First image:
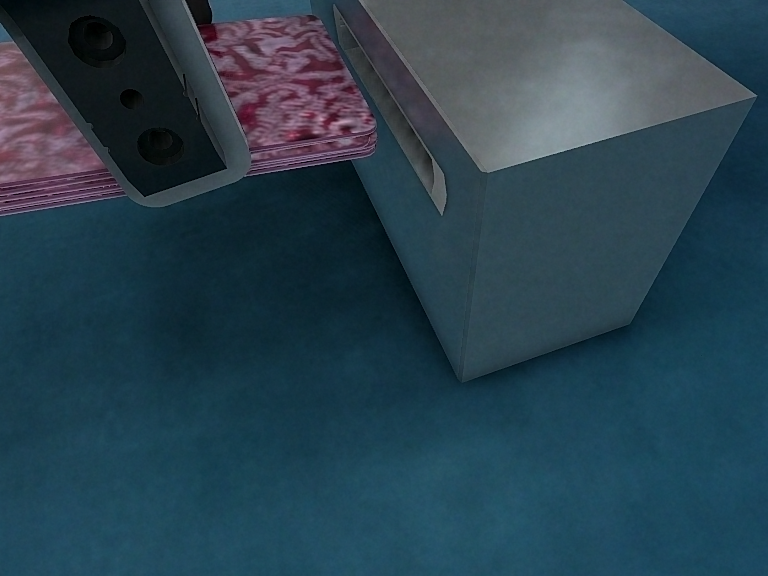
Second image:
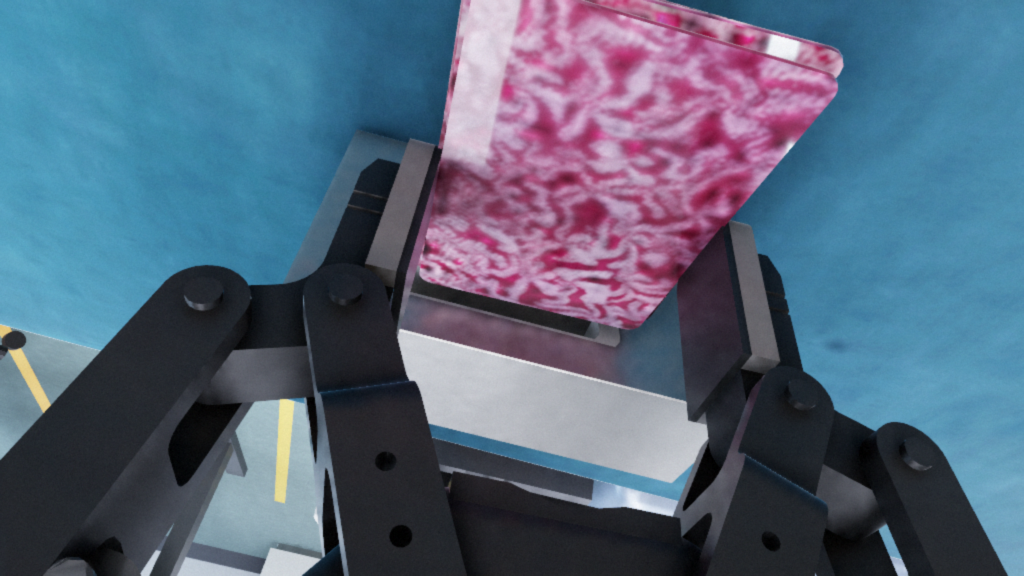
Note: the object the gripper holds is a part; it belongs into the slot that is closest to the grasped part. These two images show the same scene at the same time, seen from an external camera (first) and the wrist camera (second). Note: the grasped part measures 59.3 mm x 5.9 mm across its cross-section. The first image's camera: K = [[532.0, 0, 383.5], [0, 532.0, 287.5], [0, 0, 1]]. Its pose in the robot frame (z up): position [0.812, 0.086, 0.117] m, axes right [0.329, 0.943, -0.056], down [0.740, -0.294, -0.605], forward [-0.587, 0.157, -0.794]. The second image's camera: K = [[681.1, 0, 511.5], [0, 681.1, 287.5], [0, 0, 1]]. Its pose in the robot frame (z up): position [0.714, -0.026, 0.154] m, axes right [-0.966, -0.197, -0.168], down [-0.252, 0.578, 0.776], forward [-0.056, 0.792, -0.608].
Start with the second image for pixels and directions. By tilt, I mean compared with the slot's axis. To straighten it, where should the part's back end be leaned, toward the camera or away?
It should be leaned away from the camera.
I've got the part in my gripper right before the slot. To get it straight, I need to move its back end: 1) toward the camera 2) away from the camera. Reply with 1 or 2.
2
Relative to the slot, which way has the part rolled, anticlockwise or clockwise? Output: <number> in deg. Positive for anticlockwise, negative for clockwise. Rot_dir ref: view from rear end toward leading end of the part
+2
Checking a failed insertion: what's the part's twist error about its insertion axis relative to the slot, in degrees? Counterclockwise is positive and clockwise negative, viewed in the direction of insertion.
2°
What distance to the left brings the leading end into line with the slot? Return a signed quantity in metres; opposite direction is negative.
+0.011
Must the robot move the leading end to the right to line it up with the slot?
No
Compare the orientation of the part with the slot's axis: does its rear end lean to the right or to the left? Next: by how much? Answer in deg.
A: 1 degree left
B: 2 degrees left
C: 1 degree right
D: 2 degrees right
D
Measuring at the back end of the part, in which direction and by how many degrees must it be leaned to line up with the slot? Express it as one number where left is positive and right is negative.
+2°
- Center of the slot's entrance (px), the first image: x=380, y=95
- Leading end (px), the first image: x=345, y=74
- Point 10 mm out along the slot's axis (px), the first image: x=337, y=105
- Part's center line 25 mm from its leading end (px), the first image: x=237, y=88
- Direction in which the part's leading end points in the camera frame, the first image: [0.95, -0.21, 0.23]
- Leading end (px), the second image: x=530, y=297
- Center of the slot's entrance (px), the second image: x=484, y=296
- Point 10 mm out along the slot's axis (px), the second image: x=491, y=273
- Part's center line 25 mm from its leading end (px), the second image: x=555, y=244
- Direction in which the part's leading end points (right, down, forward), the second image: [-0.20, 0.49, 0.85]
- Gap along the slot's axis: 0.005 m
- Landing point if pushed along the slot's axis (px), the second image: x=526, y=307
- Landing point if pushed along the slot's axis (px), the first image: x=365, y=70
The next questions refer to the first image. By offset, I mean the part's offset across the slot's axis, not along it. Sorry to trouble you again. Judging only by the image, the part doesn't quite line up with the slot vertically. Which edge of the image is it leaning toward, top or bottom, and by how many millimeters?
Top, 6 mm
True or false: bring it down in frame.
True
